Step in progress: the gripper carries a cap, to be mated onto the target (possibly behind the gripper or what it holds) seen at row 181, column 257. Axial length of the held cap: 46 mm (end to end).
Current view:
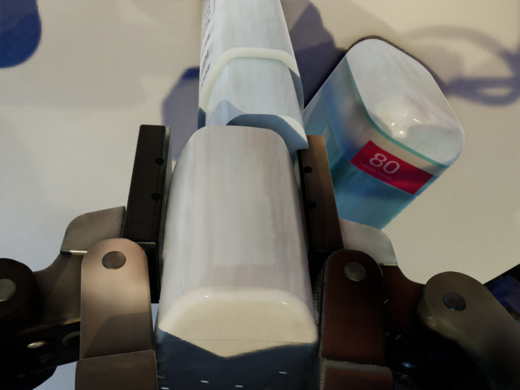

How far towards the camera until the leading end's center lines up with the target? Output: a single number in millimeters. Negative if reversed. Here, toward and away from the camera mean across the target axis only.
-0.6
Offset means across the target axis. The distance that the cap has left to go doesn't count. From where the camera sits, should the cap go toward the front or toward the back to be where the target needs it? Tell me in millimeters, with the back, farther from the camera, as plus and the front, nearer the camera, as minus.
+0.6 mm
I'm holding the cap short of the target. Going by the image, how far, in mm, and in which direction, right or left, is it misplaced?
6.7 mm, left
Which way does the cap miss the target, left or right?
left
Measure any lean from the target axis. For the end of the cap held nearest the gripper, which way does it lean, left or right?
left
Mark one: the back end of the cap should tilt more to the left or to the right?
right
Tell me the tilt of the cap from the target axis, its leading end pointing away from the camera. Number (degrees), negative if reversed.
0
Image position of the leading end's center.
(231, 203)
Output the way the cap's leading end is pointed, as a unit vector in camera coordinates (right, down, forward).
[-0.05, -0.67, 0.74]
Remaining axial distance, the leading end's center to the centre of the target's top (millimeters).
8.0 mm
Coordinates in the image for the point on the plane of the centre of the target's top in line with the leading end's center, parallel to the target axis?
(230, 181)
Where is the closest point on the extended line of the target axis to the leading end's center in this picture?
(259, 203)
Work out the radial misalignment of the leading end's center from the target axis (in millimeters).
6.7
